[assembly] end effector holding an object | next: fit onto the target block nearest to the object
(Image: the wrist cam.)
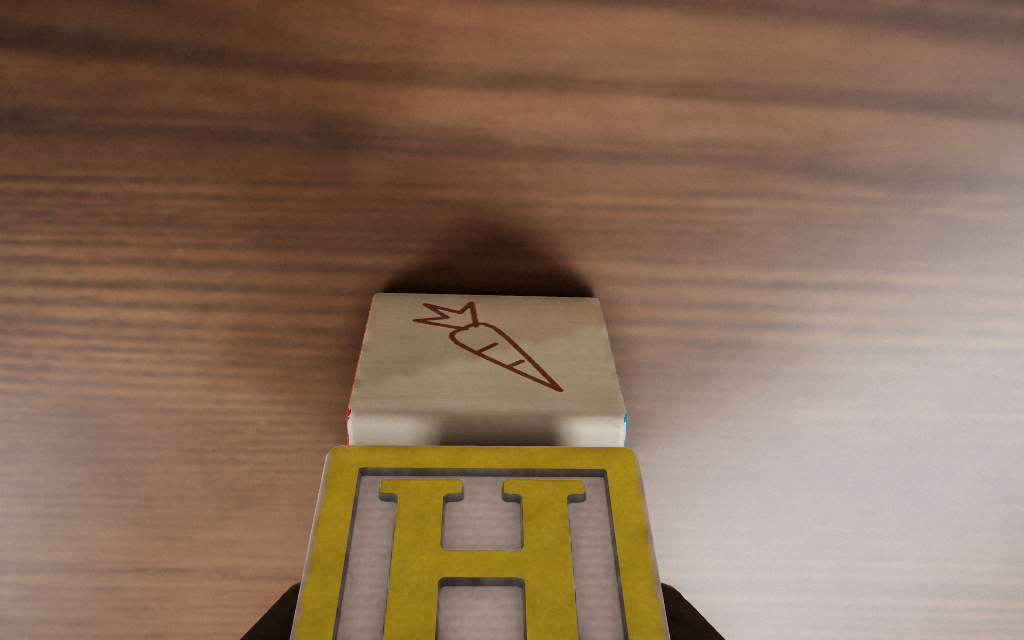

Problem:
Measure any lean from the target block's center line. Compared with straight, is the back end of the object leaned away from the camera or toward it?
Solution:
Away from the camera
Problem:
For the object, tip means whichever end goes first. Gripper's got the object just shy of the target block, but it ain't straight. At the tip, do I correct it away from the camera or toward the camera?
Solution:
Away
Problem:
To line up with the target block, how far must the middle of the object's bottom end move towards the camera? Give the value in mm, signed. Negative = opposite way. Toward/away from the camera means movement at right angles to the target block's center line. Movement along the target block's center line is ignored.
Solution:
-3
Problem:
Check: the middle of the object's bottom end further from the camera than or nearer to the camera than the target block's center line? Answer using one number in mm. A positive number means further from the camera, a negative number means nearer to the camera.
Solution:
-3
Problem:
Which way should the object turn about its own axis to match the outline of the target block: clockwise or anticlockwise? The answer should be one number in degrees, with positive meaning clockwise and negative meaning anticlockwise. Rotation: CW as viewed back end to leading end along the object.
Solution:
1.0
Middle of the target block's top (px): (484, 527)
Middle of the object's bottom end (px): (482, 549)
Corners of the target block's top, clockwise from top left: (343, 411), (631, 416), (608, 628), (353, 626)
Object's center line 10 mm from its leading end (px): (481, 630)
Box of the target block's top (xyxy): [343, 411, 631, 628]
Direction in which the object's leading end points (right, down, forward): [-0.02, -0.58, 0.81]
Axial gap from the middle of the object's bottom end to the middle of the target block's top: 7 mm
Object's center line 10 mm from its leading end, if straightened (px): (482, 619)
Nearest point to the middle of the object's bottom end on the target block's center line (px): (484, 571)
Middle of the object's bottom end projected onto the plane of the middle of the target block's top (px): (482, 506)
